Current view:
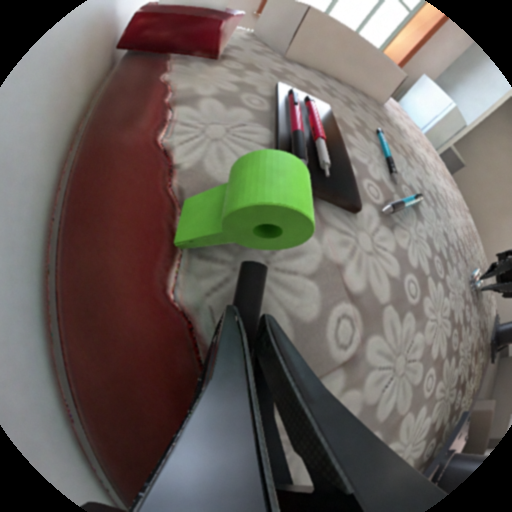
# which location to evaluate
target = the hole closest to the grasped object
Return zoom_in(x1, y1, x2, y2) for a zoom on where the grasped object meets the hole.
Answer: zoom_in(190, 180, 360, 350)
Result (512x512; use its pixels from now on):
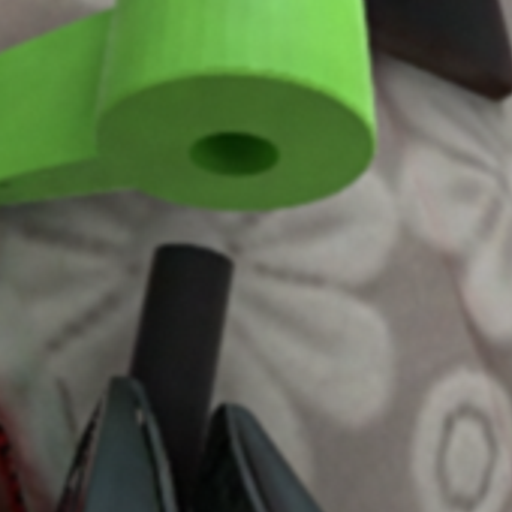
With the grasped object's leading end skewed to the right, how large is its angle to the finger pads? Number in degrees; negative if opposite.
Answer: 0
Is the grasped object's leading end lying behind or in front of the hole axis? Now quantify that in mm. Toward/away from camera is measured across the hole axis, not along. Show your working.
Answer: Leading end at [193, 259], hole at [234, 155]
Gap along the axis ≈ 11.8 mm
Pushed straight in, it lands at [199, 173]
Its miss has a component of 19.3 px away from the viewer
Scale that way ≈ 3.71 px/mm
Offset = 19.3 / 3.71 = 5.2 mm
So: Behind, 5.2 mm
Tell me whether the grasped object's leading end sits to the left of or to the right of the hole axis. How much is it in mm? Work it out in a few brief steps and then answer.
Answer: Leading end at [193, 259], hole at [234, 155]
Gap along the axis ≈ 11.8 mm
Pushed straight in, it lands at [199, 173]
Its miss has a component of 34.0 px to the left
Scale that way ≈ 7.98 px/mm
Offset = 34.0 / 7.98 = 4.3 mm
So: Left, 4.3 mm
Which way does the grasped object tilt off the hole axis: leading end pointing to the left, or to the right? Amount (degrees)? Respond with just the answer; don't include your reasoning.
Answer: Right, 7°
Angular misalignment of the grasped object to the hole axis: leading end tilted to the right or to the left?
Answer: Right
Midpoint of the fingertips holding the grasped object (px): [159, 431]
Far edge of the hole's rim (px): [232, 176]
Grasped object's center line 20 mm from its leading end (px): [163, 422]
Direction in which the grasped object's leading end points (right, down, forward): [0.17, -0.91, 0.38]
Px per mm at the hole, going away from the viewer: 3.9
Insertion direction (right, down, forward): [0.06, -0.93, 0.37]
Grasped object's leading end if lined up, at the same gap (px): [230, 246]
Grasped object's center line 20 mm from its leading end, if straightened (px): [182, 424]
